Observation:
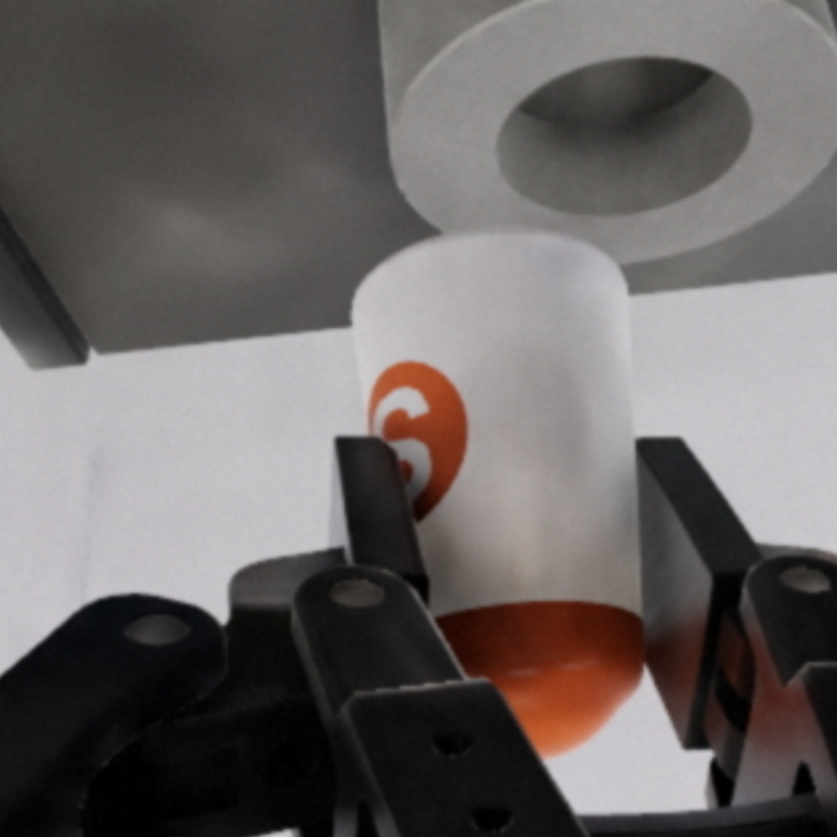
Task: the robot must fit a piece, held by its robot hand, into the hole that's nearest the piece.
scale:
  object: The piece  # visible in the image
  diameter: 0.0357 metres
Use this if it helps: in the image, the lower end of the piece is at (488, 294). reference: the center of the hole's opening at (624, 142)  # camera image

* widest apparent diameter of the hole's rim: 259 px
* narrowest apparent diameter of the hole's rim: 155 px
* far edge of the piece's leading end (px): (503, 355)
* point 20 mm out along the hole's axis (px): (646, 263)
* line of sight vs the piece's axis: 60 deg
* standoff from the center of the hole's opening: 23.6 mm
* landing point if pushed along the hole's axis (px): (472, 148)
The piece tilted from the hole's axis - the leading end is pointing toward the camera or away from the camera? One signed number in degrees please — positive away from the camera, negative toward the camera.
-1
